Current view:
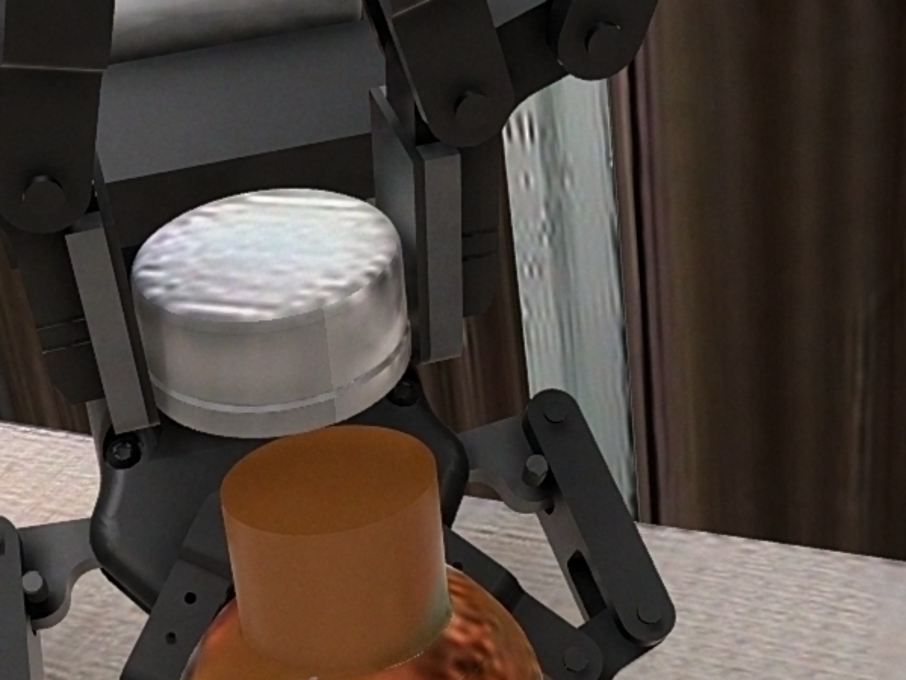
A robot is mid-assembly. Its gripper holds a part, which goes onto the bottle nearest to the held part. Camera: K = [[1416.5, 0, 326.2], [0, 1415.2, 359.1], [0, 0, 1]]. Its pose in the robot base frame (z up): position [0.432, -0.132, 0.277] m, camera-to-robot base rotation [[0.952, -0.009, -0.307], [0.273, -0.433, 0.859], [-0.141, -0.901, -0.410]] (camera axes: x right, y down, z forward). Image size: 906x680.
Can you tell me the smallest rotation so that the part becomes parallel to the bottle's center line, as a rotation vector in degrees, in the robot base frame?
[-8, -4, 0]
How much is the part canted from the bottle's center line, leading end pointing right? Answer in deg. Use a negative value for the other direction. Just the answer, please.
-0.9
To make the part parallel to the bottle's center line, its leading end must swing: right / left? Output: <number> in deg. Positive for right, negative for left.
0.9
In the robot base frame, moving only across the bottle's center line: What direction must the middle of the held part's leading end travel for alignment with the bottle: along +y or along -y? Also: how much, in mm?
-y, 1.2 mm
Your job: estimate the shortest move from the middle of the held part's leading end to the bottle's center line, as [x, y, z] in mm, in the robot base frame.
[5.3, -1.2, 0.0]
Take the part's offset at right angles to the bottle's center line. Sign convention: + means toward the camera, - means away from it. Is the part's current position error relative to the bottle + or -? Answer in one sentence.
The error is -.
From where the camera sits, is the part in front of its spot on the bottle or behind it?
behind
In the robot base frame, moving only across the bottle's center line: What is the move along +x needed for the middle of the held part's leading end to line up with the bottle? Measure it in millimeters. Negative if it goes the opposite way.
5.3
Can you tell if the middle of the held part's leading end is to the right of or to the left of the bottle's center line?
Left
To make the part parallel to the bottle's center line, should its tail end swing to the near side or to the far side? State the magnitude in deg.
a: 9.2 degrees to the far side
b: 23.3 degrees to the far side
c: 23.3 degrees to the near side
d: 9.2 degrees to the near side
a
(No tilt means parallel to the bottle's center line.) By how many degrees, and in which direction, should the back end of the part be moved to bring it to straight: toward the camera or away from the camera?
9.2°, away from the camera
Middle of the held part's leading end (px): (277, 358)
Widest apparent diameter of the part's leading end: 268 px
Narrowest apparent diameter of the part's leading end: 146 px
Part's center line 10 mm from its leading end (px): (269, 302)
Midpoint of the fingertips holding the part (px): (273, 332)
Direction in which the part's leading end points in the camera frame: [0.11, 0.83, 0.55]
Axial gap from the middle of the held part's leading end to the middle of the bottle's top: 20.0 mm
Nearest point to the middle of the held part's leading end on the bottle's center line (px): (308, 361)
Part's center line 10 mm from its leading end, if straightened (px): (267, 297)
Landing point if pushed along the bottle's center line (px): (297, 472)
